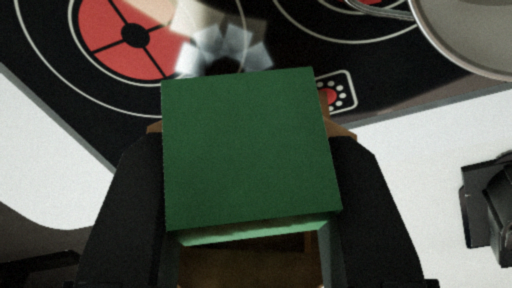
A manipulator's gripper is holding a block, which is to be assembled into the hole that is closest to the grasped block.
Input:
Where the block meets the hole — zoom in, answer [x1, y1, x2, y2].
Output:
[90, 28, 350, 288]
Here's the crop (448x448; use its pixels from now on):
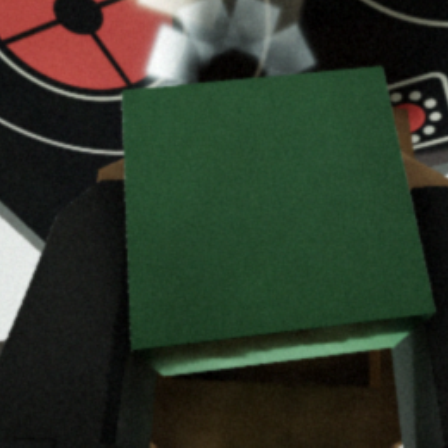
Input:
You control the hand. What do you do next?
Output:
Twist the block 10° clockwise, as seen from its back end. Then push it straight in.
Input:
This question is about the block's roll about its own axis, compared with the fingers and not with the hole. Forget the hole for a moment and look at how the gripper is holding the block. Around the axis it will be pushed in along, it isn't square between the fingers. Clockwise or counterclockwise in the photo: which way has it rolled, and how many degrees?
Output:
counterclockwise, 7 degrees
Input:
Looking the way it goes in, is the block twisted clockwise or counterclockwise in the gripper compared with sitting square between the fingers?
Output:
It's twisted counterclockwise in the gripper.
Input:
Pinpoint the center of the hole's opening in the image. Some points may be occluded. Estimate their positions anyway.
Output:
(274, 277)
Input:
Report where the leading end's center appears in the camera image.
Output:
(268, 251)
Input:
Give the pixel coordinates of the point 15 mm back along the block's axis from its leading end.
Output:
(268, 221)
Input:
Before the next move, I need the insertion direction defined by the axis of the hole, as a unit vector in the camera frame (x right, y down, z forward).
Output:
[-0.01, 0.38, 0.93]
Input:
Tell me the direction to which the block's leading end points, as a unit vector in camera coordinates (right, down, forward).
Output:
[-0.03, 0.37, 0.93]
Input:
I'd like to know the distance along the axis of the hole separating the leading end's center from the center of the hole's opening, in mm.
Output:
16.2
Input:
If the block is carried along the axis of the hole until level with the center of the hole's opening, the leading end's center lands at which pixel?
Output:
(269, 276)
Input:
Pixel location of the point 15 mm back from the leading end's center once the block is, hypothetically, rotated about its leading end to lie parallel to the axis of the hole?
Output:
(266, 221)
